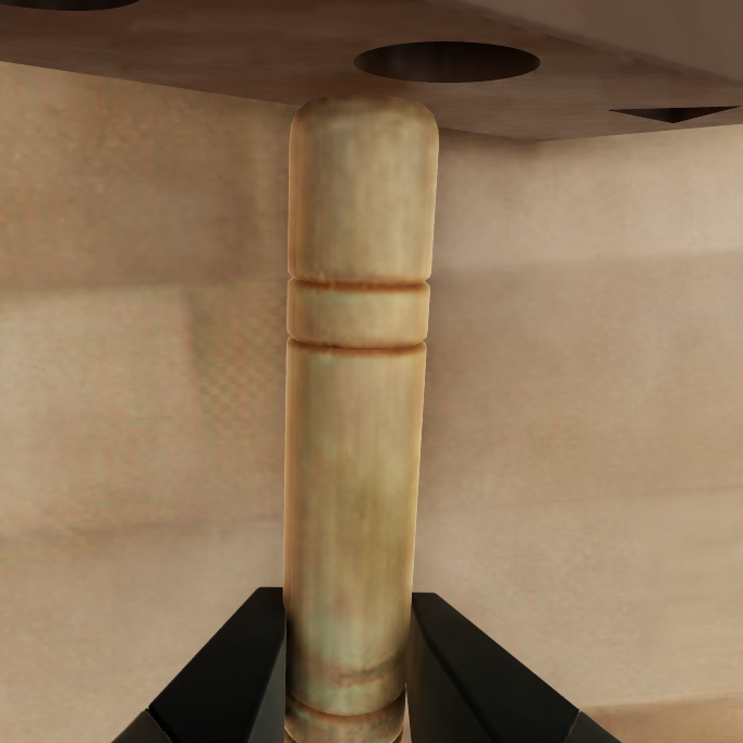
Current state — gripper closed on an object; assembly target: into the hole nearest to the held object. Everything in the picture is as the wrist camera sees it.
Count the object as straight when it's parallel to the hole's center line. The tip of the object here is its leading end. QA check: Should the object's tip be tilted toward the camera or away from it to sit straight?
The tip should be tilted 2° away from the camera.
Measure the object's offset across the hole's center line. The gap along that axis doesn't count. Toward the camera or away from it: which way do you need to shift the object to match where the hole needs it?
Toward
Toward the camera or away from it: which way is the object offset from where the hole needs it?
Away
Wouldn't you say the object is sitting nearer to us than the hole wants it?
No
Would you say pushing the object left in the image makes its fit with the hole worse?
Yes
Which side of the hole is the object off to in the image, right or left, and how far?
Left, 8.3 mm
